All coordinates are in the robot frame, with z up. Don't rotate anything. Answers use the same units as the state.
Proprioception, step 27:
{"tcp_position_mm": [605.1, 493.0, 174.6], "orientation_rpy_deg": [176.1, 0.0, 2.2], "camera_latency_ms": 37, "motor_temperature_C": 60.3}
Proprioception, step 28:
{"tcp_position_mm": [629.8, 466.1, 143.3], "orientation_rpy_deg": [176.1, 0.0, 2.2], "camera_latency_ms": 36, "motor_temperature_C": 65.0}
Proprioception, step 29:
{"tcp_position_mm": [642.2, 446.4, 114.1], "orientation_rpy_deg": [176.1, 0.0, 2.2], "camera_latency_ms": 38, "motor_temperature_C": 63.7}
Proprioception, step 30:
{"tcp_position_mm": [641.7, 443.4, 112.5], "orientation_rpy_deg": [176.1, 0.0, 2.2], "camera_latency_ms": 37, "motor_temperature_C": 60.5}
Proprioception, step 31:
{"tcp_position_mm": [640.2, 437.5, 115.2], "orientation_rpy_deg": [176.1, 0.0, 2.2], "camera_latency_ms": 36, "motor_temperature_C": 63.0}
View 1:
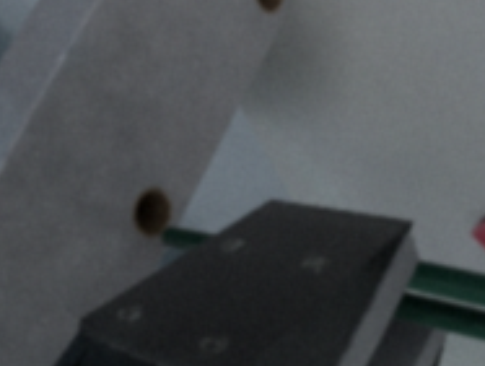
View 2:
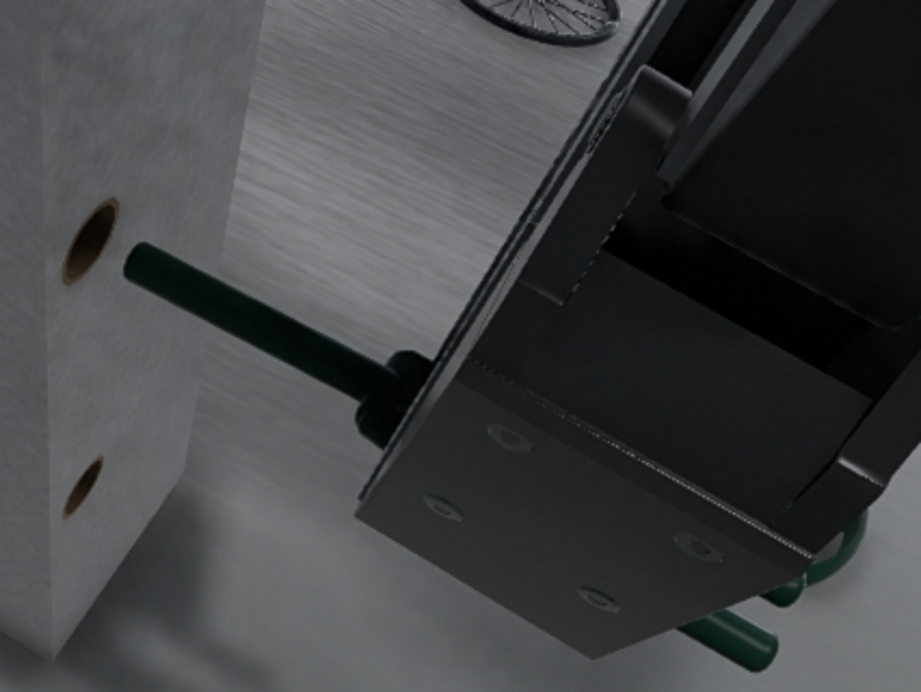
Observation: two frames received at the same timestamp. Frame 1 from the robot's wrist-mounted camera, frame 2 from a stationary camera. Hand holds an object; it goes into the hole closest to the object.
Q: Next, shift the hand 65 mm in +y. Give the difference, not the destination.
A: [0.0, 65.0, 0.0]

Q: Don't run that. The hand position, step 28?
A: [629.8, 466.1, 143.3]
